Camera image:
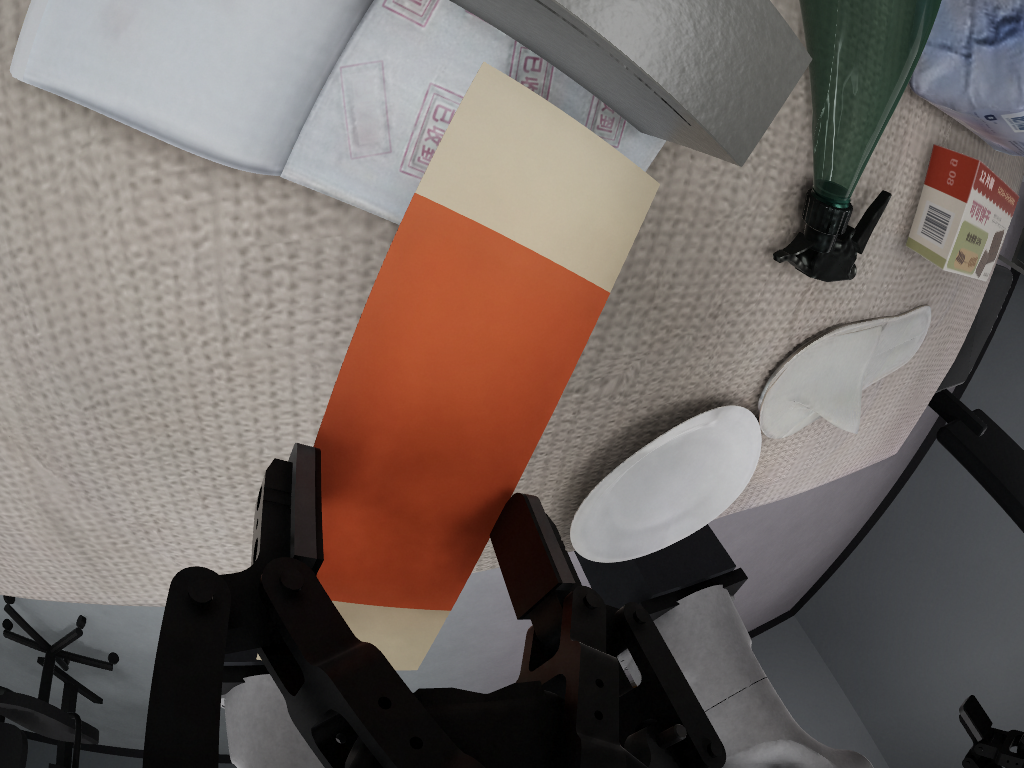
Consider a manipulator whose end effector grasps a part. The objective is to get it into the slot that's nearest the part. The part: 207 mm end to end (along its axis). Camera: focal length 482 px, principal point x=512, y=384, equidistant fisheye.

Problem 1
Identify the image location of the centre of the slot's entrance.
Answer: x=619, y=62
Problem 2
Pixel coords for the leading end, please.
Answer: x=582, y=125
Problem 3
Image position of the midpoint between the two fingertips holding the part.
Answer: x=414, y=493
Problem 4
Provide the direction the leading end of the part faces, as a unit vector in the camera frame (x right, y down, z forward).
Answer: [0.42, -0.89, -0.17]
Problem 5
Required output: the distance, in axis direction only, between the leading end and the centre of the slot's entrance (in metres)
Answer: 0.0246
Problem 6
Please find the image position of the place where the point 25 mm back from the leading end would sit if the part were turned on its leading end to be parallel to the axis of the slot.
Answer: x=536, y=196
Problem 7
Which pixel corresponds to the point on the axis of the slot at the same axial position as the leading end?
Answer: x=576, y=125
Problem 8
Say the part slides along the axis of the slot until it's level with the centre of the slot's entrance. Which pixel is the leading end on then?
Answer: x=627, y=59
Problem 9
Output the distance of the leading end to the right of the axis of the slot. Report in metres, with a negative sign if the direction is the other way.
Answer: +0.0015
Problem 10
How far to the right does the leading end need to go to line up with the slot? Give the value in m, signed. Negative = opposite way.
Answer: -0.0015
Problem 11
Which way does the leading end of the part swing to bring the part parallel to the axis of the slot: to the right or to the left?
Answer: Right
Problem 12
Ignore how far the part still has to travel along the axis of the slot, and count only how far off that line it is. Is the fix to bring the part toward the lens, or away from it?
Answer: Away from the lens, 6.9 mm.
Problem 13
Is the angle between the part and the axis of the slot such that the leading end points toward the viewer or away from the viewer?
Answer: Away
